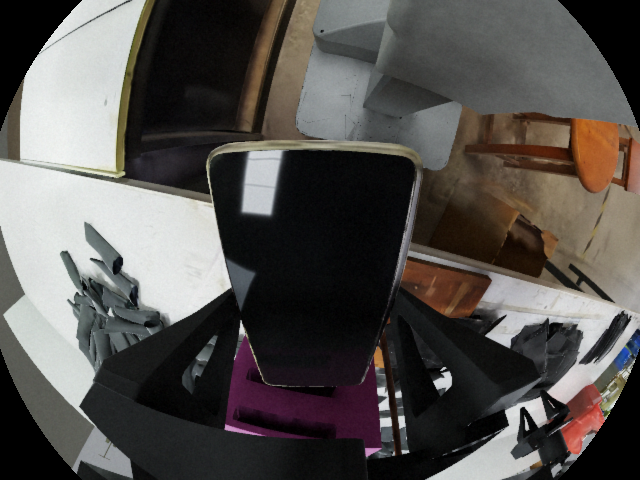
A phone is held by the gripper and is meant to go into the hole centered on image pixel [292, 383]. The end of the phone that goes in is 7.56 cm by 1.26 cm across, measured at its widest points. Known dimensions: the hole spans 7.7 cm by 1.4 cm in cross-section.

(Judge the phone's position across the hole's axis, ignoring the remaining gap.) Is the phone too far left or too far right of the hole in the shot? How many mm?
Right, 15.0 mm
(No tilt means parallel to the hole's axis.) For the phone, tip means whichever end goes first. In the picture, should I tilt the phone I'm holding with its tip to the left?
Yes
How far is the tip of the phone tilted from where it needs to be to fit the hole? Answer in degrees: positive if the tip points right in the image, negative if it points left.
+10°
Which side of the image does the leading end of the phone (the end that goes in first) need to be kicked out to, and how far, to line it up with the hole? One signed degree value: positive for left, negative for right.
10°
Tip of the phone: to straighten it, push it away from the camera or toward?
Toward
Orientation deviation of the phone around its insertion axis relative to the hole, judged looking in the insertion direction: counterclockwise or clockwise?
counterclockwise
